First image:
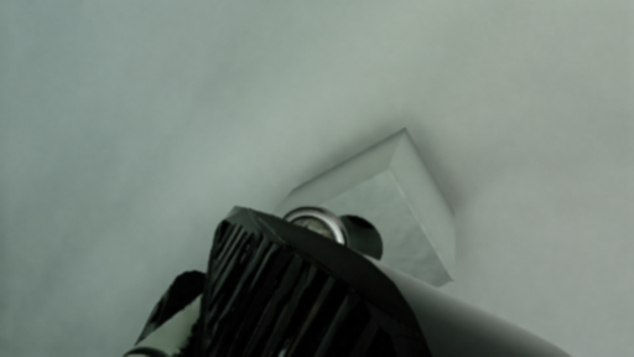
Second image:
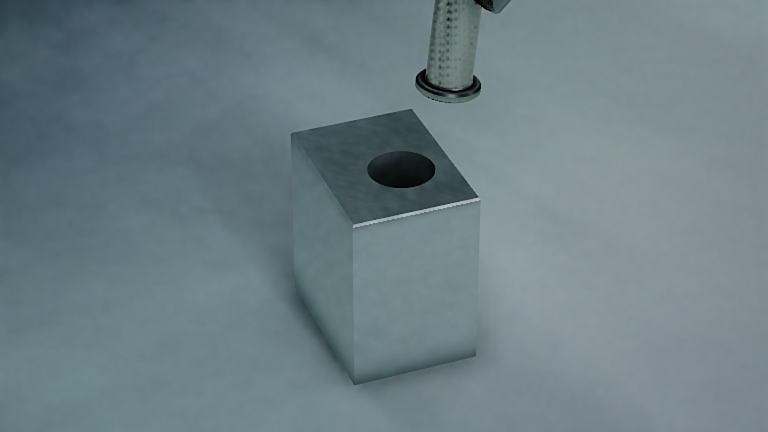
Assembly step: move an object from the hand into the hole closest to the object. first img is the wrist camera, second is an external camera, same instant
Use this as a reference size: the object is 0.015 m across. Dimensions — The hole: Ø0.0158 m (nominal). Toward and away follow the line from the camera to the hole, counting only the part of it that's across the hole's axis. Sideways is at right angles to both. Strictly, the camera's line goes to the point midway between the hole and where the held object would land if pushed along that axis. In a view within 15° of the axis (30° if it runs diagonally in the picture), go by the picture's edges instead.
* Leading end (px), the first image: (313,240)
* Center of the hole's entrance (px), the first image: (350,245)
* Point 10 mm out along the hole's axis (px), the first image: (342,264)
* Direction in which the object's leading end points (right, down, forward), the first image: [0.32, -0.20, 0.93]
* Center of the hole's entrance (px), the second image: (401,169)
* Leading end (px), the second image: (447,88)
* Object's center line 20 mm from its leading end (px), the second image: (457,8)
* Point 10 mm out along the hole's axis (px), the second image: (401,132)
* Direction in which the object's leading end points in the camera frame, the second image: [-0.10, 0.86, 0.50]
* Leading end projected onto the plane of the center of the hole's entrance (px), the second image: (446,165)
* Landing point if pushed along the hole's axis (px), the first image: (335,205)

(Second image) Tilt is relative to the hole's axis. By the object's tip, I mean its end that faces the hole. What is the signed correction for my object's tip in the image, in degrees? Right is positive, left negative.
6°

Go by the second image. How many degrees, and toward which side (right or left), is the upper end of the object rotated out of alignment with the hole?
6° to the right

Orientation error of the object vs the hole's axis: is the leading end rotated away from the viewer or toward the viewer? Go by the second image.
Toward

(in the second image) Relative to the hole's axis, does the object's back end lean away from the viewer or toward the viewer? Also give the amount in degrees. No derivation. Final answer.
Away, 4°

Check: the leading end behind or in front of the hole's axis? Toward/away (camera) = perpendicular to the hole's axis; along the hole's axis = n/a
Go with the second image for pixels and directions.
Behind

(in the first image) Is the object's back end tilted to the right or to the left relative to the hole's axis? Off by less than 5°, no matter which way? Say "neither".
Left

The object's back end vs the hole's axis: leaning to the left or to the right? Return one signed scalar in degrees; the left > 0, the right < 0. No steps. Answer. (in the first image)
+6
